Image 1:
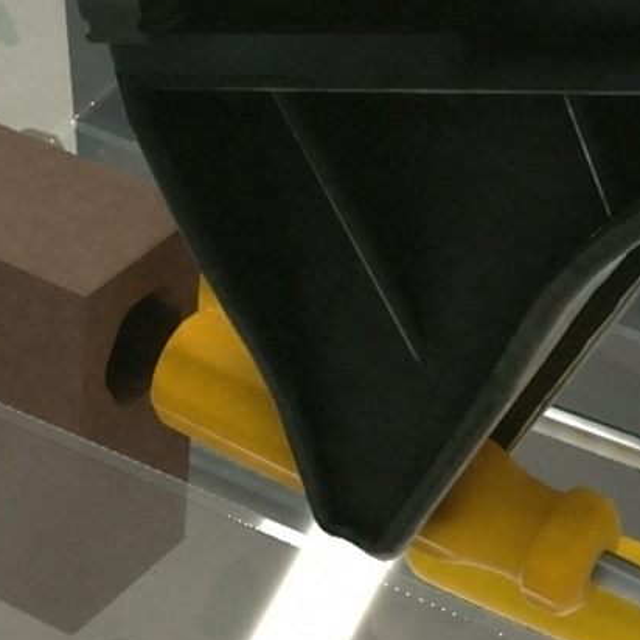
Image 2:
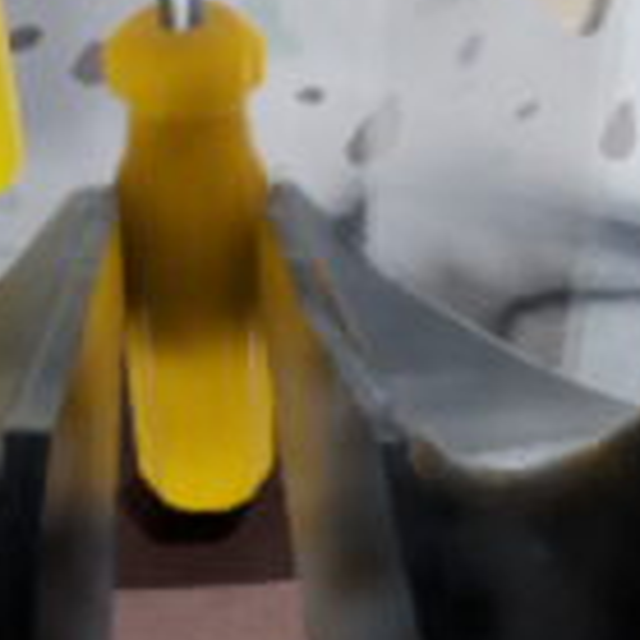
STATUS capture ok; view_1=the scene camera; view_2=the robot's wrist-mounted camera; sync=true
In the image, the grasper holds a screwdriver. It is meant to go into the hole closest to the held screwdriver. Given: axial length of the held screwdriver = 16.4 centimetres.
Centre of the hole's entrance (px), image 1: (143, 346)
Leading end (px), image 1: (179, 361)
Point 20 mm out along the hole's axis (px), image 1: (258, 396)
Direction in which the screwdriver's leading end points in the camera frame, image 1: [-0.82, -0.40, 0.41]
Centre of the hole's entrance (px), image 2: (188, 495)
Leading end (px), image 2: (206, 471)
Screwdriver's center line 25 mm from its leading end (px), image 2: (198, 333)
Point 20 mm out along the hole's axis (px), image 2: (181, 400)
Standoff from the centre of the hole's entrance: 8 mm
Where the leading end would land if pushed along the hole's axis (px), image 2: (208, 507)
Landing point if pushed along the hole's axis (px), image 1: (133, 340)
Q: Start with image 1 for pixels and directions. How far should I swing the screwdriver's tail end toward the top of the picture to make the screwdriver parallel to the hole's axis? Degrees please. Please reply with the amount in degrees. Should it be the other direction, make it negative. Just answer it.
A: 2.3
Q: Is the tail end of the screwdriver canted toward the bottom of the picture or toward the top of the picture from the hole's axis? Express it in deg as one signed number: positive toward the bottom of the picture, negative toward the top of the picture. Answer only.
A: 2.3
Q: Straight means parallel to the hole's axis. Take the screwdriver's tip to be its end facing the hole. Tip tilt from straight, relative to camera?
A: 1.6° toward the camera.
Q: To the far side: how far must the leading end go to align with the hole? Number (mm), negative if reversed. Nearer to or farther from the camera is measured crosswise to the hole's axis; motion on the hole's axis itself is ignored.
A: 4
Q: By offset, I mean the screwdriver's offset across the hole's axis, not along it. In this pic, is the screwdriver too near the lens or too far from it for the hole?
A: Too near
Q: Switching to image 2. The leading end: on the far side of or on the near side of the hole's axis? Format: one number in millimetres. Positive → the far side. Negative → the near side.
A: -3
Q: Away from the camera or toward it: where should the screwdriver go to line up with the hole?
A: Away from it
